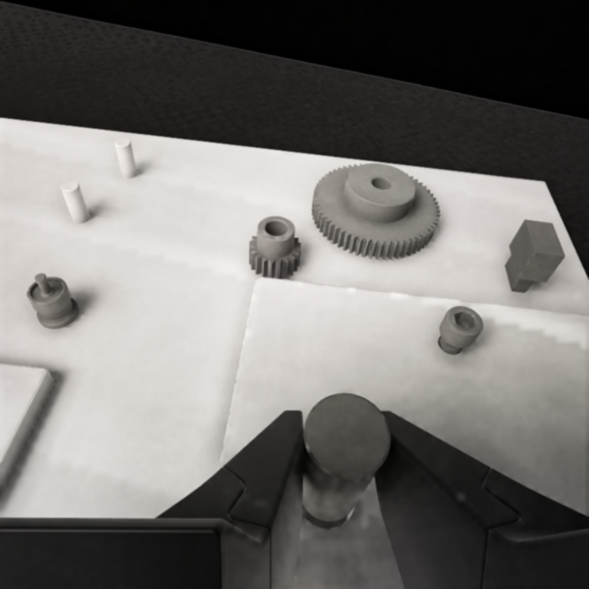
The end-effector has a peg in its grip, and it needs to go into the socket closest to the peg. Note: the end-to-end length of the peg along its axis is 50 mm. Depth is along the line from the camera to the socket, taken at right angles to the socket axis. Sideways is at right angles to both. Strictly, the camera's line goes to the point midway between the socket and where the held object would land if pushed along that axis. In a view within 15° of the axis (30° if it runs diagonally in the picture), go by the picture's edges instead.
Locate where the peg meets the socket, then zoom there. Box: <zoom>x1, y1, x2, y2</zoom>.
<zoom>220, 360, 440, 580</zoom>
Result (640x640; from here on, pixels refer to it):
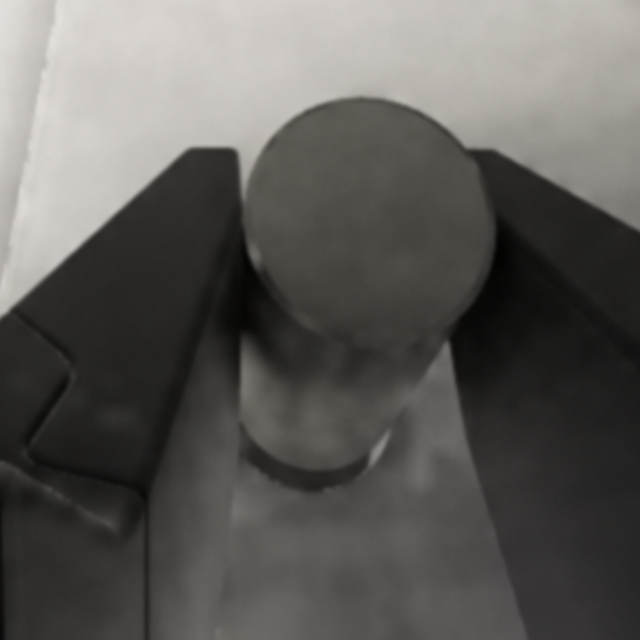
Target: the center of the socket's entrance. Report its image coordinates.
(308, 395)
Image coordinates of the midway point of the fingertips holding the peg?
(321, 214)
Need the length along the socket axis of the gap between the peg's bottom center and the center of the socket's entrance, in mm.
6 mm
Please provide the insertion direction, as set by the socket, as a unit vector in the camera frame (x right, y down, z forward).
[-0.08, 0.64, 0.76]
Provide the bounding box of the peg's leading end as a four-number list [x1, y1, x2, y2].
[230, 289, 399, 470]
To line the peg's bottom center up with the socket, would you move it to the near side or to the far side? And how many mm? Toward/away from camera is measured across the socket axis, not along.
0 mm
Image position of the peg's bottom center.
(314, 377)
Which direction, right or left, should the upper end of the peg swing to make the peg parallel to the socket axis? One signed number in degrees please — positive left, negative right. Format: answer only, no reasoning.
-1
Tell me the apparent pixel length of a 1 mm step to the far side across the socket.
10.3
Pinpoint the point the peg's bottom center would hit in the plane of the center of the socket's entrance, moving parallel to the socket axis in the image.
(306, 396)
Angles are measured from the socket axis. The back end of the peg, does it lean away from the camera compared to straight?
No
